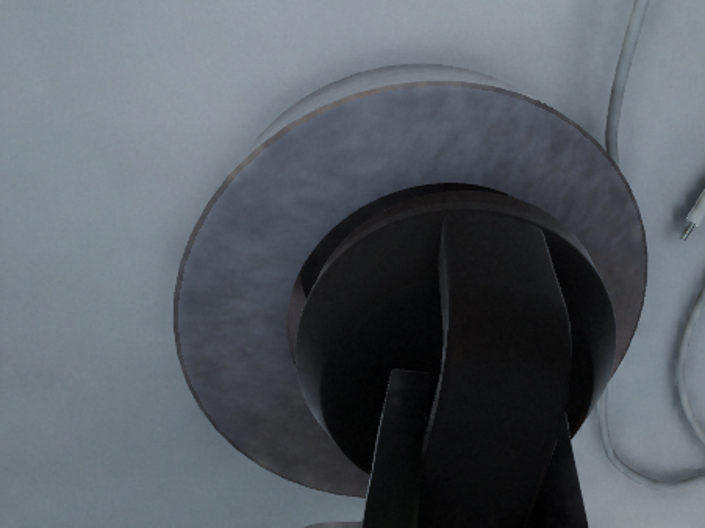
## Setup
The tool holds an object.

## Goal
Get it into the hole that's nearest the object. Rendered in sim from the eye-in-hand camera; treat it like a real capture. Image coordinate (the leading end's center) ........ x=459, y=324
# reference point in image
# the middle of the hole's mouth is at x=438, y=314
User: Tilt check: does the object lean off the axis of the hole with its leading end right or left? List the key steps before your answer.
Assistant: Leading end at x=459, y=324
50 mm back along its center line: x=466, y=508
If it were straight, that would be at x=513, y=500
The difference has a component of 48.4 px left
At about 6.07 px/mm, that's 48.4 / 6.07 = 8.0 mm
Its rear end leans asin(8.0 / 50) = 9° that way, so its leading end points right
Answer: Right
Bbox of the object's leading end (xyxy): [309, 189, 601, 439]
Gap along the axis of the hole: 7.2 mm
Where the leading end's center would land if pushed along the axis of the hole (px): x=454, y=309
